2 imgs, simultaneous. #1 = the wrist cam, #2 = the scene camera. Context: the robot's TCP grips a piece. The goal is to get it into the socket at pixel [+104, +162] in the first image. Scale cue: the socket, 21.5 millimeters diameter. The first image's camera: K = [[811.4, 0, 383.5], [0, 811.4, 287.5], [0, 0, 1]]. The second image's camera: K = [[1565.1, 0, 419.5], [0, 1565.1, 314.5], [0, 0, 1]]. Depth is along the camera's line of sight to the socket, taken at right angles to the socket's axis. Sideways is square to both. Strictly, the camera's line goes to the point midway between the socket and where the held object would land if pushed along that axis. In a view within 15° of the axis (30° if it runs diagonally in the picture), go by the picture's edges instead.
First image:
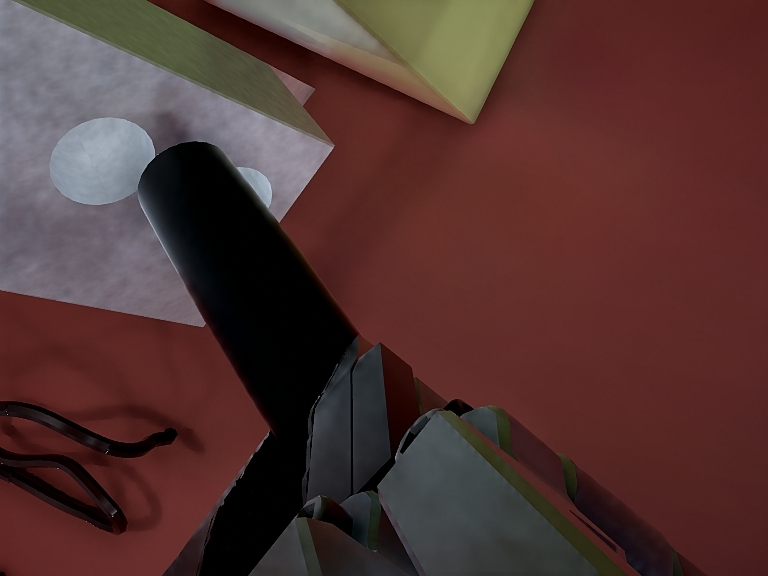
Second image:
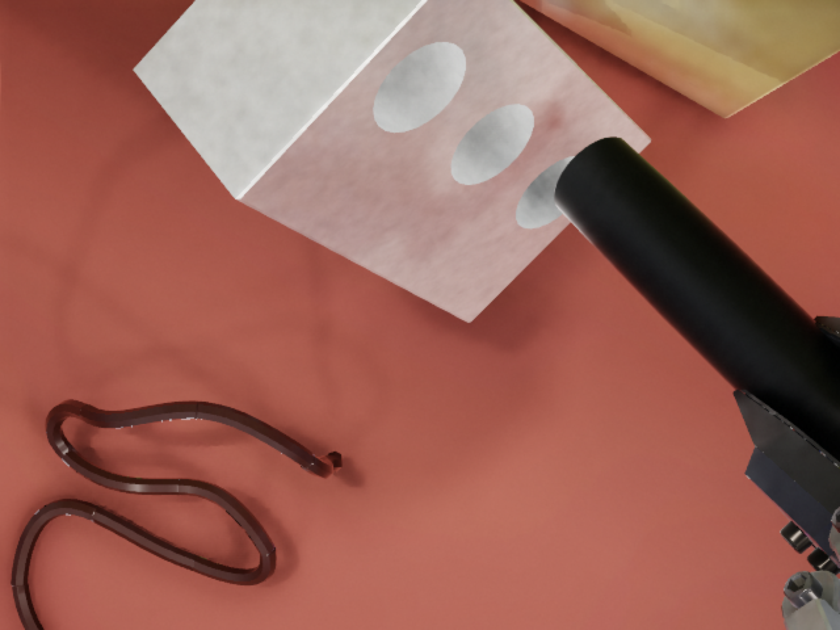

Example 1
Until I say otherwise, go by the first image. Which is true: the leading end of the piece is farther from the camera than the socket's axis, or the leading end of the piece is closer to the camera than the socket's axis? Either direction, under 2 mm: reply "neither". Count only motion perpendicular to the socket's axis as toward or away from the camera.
neither
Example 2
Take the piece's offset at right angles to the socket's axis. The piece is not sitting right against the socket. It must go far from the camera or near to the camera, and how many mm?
Far from the camera, by 0.6 mm.
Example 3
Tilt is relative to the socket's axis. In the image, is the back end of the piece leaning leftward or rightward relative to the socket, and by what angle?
Rightward, 1.6°
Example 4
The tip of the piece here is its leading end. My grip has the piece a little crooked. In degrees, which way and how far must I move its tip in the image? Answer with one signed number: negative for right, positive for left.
-1.6°
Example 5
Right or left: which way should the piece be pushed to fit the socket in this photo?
It should be pushed to the left.
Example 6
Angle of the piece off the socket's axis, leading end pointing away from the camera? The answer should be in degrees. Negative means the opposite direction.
0.1
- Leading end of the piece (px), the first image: (184, 181)
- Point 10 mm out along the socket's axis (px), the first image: (118, 190)
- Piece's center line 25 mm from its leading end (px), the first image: (236, 259)
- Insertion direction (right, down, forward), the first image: [-0.49, -0.65, 0.58]
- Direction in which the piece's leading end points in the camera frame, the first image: [-0.51, -0.64, 0.57]
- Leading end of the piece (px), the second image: (588, 171)
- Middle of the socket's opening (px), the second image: (492, 145)
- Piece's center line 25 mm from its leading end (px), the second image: (667, 248)
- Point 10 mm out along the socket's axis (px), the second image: (520, 175)
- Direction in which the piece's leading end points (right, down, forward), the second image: [-0.58, -0.66, 0.47]
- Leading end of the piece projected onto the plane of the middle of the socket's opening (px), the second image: (539, 121)
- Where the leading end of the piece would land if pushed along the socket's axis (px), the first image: (156, 134)
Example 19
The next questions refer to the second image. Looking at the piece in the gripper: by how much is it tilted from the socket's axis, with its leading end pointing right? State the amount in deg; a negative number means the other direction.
-1.4
